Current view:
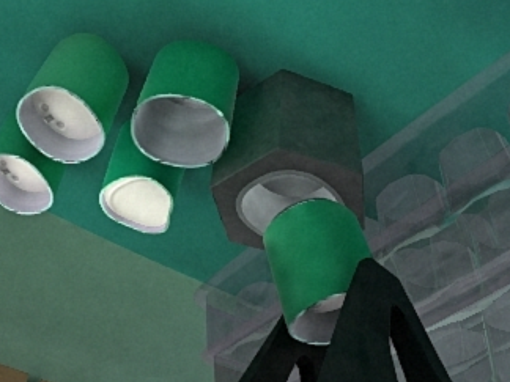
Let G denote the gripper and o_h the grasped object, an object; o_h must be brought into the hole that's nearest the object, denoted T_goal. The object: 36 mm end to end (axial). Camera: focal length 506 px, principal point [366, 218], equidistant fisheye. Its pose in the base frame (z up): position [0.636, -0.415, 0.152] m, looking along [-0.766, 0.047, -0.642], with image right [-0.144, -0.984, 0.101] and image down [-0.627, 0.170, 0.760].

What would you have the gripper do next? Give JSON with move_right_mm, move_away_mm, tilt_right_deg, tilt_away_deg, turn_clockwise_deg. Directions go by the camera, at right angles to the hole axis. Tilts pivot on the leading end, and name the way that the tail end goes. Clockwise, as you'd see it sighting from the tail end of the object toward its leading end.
{"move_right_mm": -5.4, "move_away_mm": 3.1, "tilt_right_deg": -14, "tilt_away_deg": -2, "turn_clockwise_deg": 0}

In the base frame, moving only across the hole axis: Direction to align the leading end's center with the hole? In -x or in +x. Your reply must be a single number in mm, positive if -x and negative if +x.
1.8

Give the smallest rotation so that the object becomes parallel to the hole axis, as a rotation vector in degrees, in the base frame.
[-13, 5, 0]

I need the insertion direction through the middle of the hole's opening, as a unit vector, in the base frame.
[0.00, 0.00, -1.00]

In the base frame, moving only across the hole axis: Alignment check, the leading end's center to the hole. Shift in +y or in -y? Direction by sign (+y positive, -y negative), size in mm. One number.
6.0

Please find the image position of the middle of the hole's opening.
[291, 210]

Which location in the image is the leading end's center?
[308, 221]

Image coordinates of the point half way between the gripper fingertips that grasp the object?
[340, 294]

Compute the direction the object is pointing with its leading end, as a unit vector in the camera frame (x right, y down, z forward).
[-0.33, -0.76, 0.56]

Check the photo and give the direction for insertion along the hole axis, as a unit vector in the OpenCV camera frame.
[-0.10, -0.76, 0.64]

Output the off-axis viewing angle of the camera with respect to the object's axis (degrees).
53.7 degrees

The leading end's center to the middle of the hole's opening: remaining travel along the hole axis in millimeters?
7.7 mm

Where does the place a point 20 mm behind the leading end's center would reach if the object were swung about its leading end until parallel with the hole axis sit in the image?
[310, 274]

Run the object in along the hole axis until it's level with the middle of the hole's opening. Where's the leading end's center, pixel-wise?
[307, 203]

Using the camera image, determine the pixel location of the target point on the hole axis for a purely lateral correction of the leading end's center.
[291, 228]
